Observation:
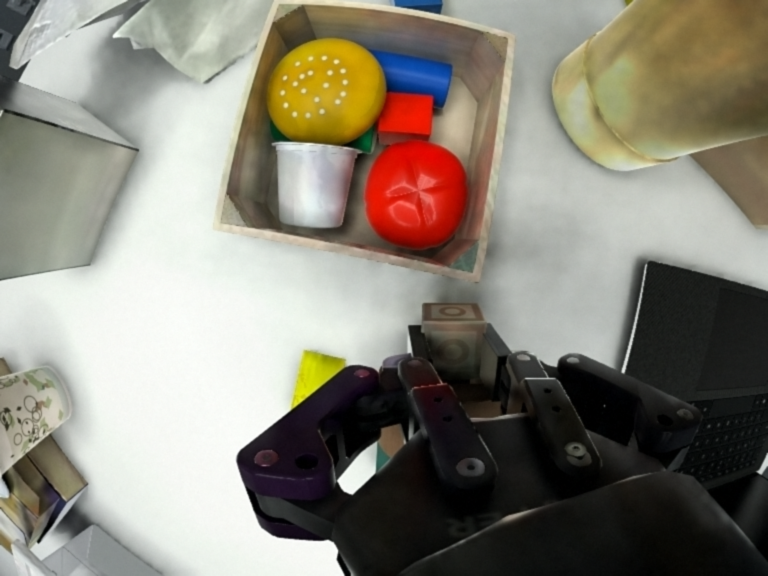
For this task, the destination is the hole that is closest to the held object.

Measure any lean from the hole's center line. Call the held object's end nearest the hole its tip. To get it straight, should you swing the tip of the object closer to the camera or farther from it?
closer
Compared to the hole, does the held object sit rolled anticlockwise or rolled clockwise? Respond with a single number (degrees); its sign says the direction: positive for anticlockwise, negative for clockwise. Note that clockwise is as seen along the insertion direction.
-4
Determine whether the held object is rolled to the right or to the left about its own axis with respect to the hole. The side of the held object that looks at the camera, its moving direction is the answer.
Left
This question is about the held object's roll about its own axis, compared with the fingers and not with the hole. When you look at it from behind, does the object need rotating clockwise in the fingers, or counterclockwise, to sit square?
counterclockwise
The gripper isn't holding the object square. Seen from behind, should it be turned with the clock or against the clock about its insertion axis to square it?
It should be turned against the clock.
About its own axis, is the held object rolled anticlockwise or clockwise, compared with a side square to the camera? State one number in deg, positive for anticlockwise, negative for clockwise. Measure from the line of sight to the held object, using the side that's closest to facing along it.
4
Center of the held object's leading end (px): (450, 366)
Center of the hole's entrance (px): (448, 371)
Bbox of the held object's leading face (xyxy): [420, 353, 482, 380]
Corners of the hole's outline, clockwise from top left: (417, 361), (471, 362), (483, 383), (420, 383)
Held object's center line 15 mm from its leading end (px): (451, 338)
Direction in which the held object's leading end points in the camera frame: [0.02, 0.97, 0.25]
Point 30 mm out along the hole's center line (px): (452, 314)
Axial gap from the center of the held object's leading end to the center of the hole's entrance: 3.2 mm
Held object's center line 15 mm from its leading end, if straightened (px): (452, 337)
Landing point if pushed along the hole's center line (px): (449, 372)
